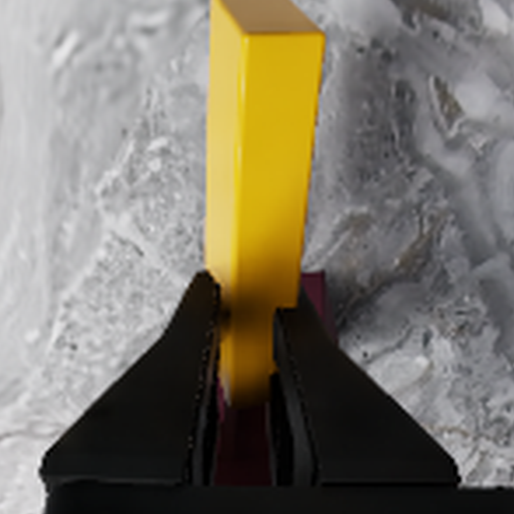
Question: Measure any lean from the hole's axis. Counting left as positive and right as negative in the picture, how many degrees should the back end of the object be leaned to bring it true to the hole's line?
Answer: 14.9°
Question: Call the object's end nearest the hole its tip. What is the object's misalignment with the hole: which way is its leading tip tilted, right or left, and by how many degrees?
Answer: Left, 14.9 degrees
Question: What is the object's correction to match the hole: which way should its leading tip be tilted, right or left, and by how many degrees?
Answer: Right, 14.9 degrees
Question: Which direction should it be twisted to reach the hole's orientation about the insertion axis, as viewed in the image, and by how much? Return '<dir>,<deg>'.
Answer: clockwise,18.2
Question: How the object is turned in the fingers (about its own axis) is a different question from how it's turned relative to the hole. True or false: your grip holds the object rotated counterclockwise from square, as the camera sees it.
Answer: True
